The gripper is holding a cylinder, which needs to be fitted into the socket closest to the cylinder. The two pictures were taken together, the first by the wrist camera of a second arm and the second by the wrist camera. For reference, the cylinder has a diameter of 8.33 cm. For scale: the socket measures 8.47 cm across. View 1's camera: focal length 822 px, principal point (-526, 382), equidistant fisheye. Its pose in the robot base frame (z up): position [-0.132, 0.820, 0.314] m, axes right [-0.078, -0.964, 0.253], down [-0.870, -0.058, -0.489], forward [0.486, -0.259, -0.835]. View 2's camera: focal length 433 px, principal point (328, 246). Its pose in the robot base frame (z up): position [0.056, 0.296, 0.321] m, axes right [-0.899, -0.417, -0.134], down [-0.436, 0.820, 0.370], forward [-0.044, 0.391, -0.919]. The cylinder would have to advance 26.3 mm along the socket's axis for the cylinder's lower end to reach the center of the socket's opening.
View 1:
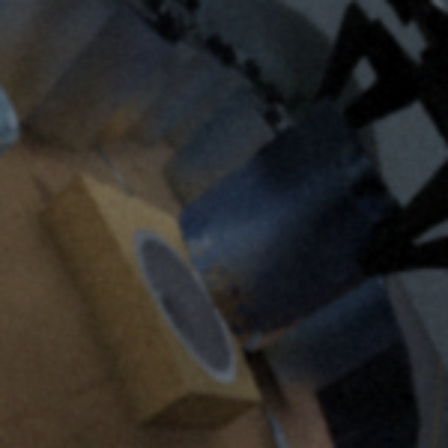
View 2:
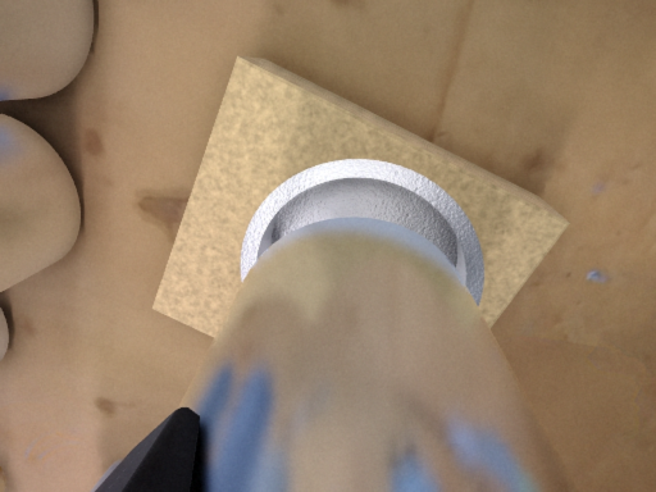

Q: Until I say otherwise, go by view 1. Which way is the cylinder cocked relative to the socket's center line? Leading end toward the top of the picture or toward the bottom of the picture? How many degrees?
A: 5° up

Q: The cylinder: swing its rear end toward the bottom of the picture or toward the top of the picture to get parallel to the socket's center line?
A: up

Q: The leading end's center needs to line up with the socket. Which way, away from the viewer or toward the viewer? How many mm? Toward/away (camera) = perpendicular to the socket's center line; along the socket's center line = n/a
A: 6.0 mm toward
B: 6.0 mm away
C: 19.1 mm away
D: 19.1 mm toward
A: B

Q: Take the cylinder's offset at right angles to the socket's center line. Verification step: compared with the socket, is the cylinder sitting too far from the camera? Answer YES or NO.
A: NO
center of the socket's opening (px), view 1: (188, 303)
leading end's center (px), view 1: (220, 278)
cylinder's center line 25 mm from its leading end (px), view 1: (255, 255)
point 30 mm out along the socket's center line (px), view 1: (226, 272)
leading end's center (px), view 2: (352, 328)
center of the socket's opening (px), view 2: (357, 280)
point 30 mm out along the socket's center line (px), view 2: (351, 319)
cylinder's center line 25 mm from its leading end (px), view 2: (352, 373)
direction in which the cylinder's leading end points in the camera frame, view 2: [0.05, -0.37, 0.93]
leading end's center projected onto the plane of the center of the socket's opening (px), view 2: (357, 293)
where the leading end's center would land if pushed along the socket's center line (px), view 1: (186, 306)
